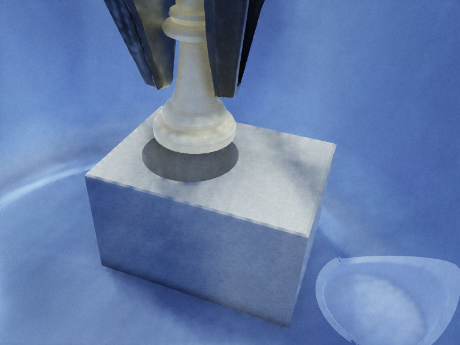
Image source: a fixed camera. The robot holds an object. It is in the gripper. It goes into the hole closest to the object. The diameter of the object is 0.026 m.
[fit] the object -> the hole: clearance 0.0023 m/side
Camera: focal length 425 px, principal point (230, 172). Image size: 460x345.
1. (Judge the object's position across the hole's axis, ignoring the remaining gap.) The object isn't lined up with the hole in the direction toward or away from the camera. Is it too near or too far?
Too far
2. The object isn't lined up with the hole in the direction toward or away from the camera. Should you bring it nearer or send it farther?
Nearer
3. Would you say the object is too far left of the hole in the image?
No
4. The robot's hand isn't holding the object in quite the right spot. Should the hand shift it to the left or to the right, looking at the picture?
It should shift it to the left.
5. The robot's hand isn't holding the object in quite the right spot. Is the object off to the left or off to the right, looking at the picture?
It's off to the right.
